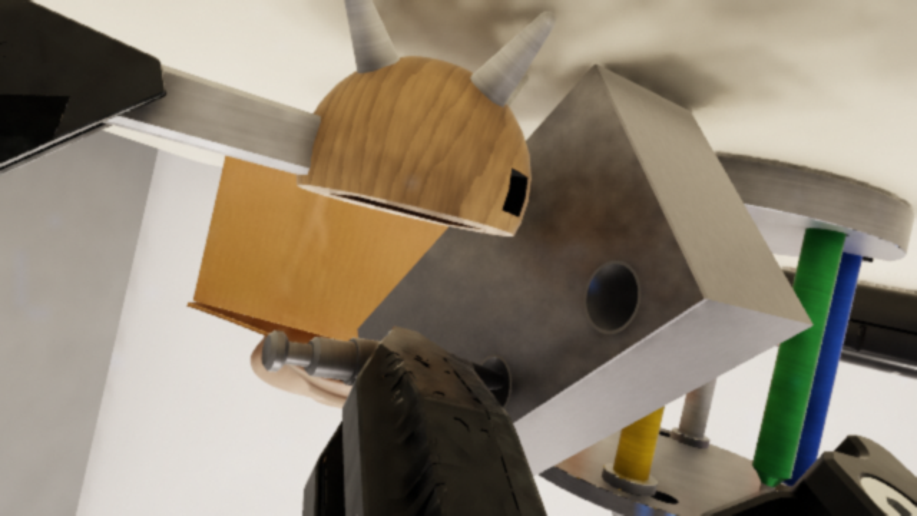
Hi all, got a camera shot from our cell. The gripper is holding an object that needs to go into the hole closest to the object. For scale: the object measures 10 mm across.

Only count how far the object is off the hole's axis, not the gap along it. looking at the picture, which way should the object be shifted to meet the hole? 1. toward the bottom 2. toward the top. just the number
1

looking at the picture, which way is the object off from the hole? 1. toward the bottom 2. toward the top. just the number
2

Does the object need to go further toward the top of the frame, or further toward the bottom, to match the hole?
Further toward the bottom

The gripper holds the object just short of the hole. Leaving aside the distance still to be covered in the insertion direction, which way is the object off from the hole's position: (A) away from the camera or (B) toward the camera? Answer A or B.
B

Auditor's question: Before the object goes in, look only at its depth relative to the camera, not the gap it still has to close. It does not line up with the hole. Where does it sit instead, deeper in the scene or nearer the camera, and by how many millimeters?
Nearer the camera, 3.3 mm

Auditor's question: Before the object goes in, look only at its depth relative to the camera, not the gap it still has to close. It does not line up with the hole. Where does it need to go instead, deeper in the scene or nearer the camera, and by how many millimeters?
Deeper in the scene, 3.3 mm

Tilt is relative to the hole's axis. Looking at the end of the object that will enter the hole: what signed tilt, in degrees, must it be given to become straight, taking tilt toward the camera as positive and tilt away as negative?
-2°

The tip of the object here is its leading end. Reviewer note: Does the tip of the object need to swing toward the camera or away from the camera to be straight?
The tip needs to swing 2° away from the camera.

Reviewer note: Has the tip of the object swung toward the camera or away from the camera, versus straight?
The tip has swung 2° toward the camera.
